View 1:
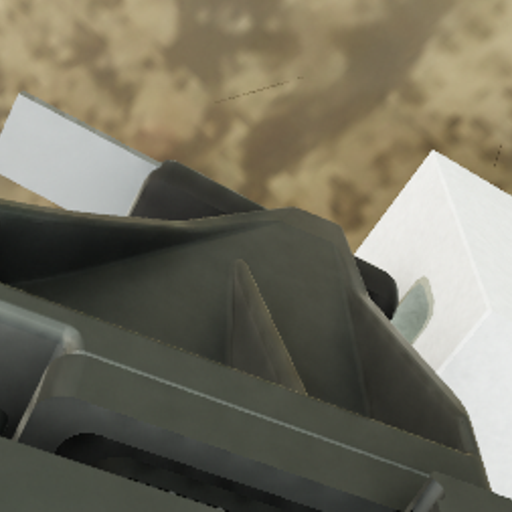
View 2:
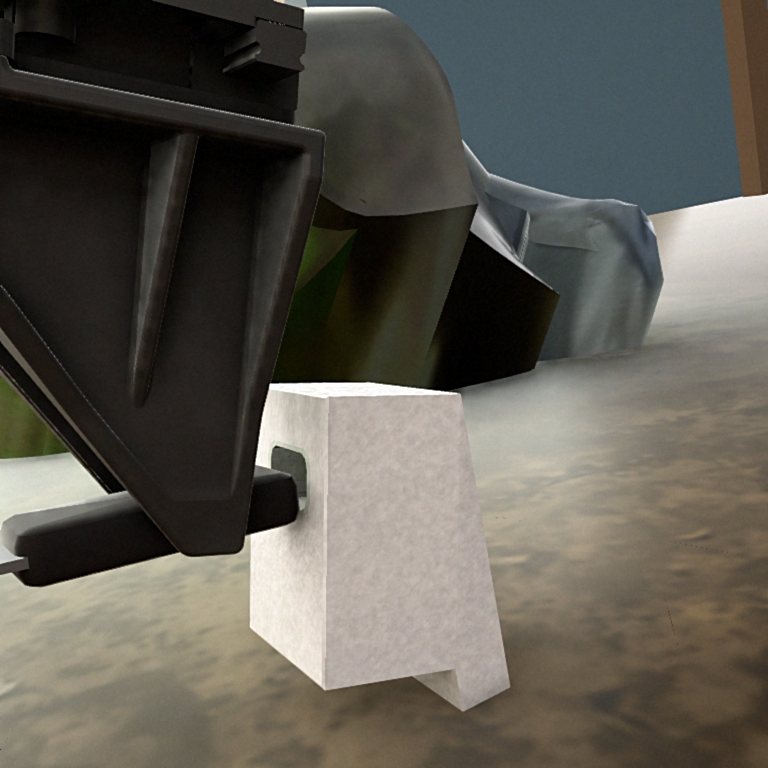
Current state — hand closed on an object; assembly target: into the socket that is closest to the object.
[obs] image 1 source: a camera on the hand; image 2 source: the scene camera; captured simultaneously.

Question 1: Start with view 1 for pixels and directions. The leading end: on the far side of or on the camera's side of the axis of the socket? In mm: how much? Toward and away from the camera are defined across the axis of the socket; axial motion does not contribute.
far side, 3 mm
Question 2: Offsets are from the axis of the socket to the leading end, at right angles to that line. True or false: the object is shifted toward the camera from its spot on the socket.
False
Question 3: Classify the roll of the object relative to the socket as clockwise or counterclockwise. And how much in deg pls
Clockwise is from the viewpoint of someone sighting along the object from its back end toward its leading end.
clockwise, 1°
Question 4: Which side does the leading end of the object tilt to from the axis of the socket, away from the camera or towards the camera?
towards
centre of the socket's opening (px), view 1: (396, 334)
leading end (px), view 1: (381, 328)
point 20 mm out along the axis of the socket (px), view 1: (310, 288)
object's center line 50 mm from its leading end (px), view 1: (162, 212)
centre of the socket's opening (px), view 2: (287, 476)
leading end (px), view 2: (283, 490)
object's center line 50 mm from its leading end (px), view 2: (41, 546)
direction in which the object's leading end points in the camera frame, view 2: [0.84, -0.15, 0.53]
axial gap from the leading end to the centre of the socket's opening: 2 mm
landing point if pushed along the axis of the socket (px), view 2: (291, 490)
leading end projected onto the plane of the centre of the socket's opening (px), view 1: (389, 332)
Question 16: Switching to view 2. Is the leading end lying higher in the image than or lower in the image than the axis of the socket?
lower
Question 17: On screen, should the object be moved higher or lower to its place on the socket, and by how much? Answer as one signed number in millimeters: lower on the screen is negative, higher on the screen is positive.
+3 mm
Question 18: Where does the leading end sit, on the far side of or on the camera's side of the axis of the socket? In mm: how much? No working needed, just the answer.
camera's side, 1 mm
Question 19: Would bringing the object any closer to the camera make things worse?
Yes
